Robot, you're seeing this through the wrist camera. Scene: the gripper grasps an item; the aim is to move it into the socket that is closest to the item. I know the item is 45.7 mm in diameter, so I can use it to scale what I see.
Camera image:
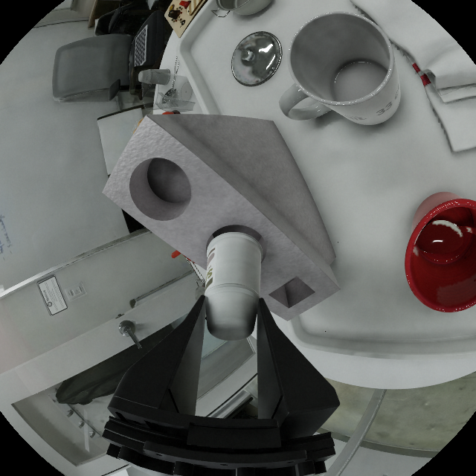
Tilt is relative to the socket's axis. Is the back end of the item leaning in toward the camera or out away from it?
away
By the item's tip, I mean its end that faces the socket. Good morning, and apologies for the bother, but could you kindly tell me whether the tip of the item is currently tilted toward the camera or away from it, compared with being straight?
Toward
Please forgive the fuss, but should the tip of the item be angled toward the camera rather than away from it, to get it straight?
No
